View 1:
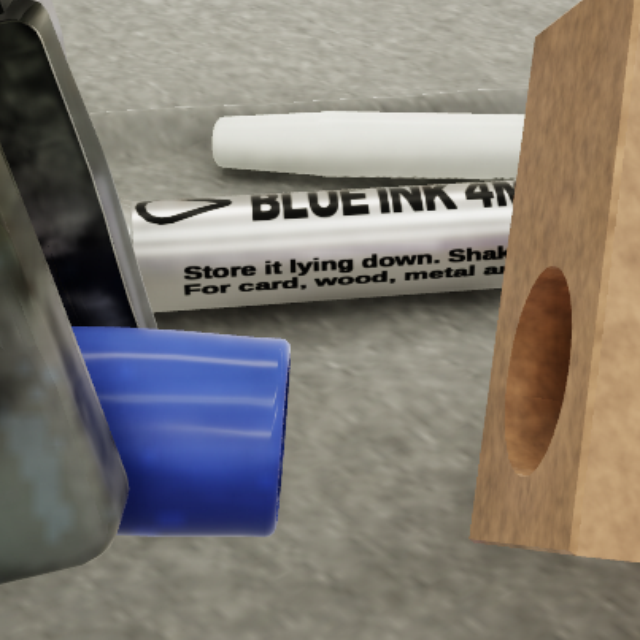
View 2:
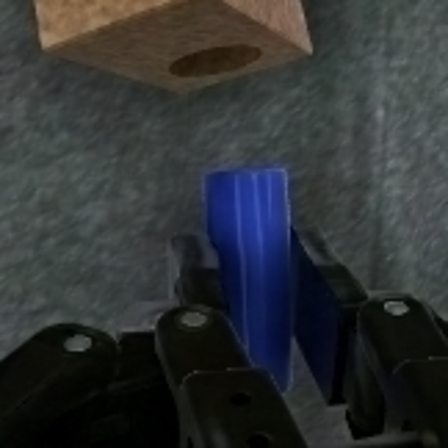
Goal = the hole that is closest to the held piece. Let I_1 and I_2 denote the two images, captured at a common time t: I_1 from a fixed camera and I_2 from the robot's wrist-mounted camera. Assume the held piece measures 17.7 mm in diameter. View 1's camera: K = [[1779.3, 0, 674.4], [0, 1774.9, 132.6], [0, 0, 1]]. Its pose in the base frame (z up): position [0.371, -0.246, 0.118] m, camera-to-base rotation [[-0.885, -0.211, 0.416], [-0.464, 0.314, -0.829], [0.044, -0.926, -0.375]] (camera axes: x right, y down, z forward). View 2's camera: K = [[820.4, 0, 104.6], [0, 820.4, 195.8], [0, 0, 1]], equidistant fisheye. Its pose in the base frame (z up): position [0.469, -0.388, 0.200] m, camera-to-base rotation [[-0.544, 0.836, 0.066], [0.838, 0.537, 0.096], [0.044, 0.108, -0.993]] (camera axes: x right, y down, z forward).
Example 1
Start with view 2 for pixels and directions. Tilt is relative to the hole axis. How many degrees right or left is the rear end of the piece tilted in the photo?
8° left.
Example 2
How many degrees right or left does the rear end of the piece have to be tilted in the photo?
8° right.
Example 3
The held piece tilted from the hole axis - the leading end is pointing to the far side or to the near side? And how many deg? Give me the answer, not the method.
near side, 8 degrees
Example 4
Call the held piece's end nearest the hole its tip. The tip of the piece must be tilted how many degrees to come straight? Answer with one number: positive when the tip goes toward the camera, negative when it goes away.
-8°
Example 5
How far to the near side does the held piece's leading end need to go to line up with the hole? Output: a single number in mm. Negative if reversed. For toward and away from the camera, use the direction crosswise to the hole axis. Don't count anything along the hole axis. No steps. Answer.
+8.8
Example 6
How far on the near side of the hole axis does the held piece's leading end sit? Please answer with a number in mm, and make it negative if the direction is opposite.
-8.8
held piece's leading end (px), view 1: [283, 437]
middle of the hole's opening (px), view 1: [536, 370]
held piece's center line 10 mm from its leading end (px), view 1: [165, 432]
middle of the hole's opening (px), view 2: [215, 61]
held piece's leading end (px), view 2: [244, 170]
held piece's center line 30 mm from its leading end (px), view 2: [250, 313]
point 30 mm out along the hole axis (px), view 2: [243, 207]
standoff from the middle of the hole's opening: 21.6 mm
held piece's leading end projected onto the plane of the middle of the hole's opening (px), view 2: [224, 71]
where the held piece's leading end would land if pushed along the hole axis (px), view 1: [519, 466]
